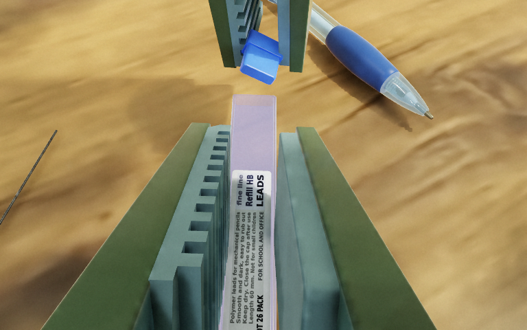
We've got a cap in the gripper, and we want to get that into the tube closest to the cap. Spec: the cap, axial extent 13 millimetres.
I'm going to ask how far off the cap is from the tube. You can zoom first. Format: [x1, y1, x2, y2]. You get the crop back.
[190, 10, 290, 110]
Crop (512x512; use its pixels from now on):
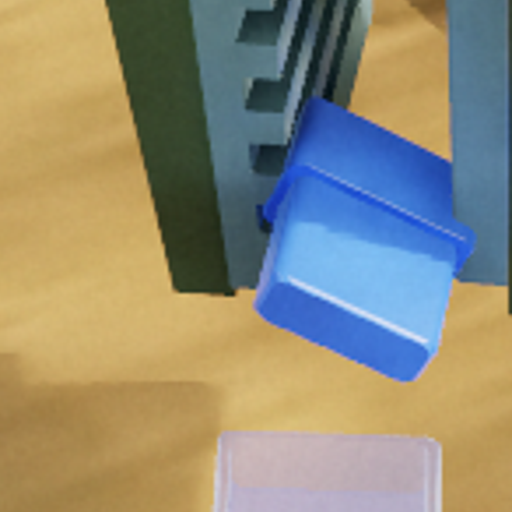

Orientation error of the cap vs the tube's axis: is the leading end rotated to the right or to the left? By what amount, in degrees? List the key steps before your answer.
Leading end at (344, 333)
10 mm back along its center line: (375, 197)
If it were straight, that would be at (348, 194)
The difference has a component of 27.7 px to the right
At about 18.93 px/mm, that's 27.7 / 18.93 = 1.5 mm
Its rear end leans asin(1.5 / 10) = 9° that way, so its leading end points to the left
Answer: Left, 9°

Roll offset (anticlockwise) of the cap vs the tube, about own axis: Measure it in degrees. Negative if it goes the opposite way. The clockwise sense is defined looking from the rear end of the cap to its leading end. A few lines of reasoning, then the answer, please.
Across its leading end, its midline runs from (260, 294) to (426, 371)
Matched to the tube, that would run from (253, 319) to (435, 346)
So it's rolled about 23° anticlockwise
Answer: +23

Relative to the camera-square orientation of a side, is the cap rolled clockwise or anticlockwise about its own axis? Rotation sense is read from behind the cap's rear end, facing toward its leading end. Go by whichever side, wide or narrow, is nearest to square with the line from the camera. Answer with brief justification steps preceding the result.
Across its leading end, its midline runs from (260, 294) to (426, 371)
Square to the camera, that would run from (254, 310) to (434, 355)
So it's rolled about 15° anticlockwise
Answer: Anticlockwise

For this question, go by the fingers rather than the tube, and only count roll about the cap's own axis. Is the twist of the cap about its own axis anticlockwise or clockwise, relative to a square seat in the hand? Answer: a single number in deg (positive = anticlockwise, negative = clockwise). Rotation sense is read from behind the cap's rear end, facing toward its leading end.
+28

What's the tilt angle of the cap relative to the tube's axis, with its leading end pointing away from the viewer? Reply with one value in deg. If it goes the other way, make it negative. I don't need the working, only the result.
0
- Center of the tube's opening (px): (328, 465)
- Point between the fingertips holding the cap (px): (402, 145)
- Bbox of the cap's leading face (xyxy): [247, 272, 441, 391]
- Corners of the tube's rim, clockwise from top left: (229, 435), (429, 443), (424, 494), (230, 487)
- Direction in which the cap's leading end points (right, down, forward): [-0.16, 0.83, -0.54]
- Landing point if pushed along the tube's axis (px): (340, 465)
